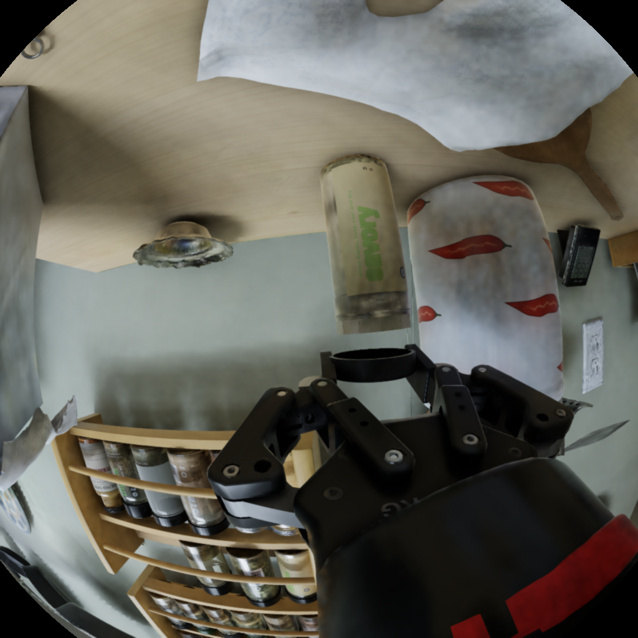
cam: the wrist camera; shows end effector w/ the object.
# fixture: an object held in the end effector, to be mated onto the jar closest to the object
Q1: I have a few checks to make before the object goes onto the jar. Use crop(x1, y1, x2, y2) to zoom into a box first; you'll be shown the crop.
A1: crop(290, 260, 430, 400)
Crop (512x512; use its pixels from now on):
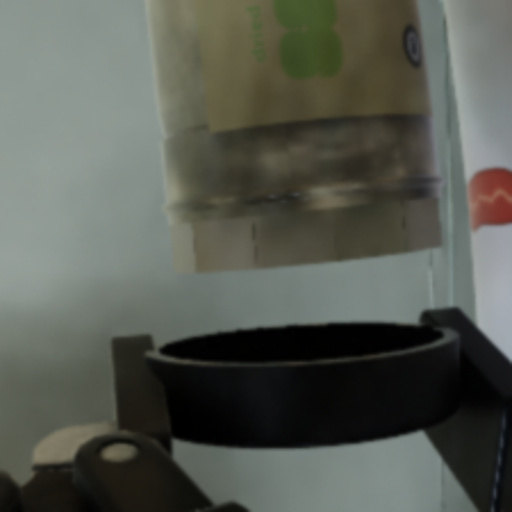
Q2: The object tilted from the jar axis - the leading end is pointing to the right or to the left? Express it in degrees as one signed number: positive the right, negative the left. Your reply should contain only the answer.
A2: +2
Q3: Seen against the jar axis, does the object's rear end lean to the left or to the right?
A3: left
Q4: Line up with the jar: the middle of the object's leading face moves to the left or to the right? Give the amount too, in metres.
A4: right, 0.0026 m
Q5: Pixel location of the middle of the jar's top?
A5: (309, 258)
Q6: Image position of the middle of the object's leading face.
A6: (301, 341)
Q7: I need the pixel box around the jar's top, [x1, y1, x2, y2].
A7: [176, 244, 442, 273]
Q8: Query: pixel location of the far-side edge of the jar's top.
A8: (308, 253)
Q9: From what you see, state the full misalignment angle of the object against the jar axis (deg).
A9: 2°
